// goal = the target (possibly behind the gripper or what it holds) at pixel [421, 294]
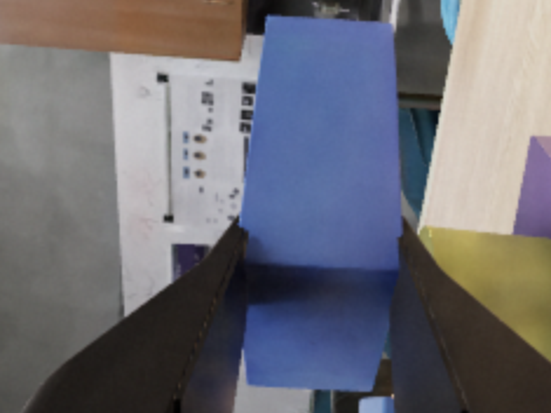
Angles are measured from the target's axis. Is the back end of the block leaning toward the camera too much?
No

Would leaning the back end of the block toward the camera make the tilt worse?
No

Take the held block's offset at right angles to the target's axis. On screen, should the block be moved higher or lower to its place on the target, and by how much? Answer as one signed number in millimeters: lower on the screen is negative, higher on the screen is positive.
-23.3 mm

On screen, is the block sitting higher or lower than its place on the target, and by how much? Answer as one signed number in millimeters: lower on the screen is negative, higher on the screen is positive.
+23.3 mm

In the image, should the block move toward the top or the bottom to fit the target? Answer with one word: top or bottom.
bottom
